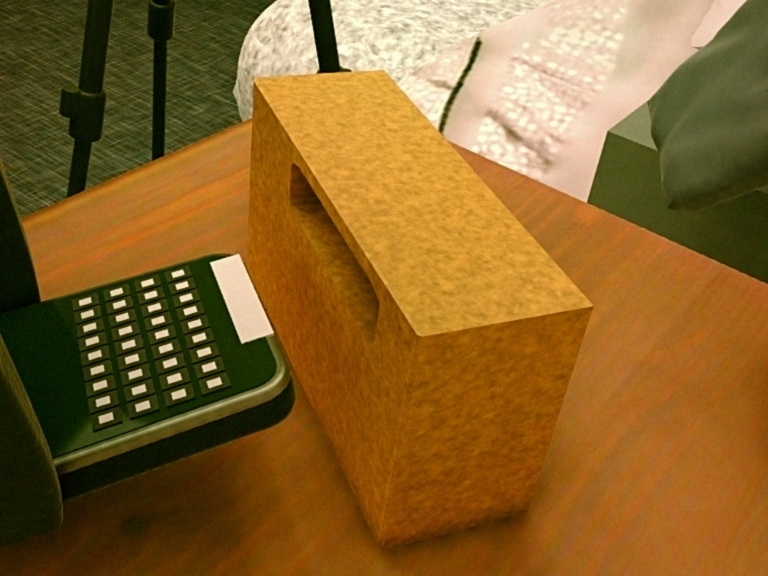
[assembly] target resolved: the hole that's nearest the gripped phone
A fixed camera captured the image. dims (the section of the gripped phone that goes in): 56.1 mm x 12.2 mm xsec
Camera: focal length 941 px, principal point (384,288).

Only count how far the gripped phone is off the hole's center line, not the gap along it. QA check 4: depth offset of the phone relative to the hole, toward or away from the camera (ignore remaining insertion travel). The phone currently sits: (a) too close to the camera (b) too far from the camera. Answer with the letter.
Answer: b

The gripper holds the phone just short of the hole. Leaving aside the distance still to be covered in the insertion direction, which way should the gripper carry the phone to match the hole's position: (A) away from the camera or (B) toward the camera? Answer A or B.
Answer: B

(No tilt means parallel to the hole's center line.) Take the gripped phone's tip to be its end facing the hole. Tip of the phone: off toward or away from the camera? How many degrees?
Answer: Toward, 9°

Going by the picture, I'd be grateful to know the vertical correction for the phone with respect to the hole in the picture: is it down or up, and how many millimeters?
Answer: Up, 14.8 mm

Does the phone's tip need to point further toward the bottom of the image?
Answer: Yes

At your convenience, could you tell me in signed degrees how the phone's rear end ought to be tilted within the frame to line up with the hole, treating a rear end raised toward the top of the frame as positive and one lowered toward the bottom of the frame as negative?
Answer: +10°
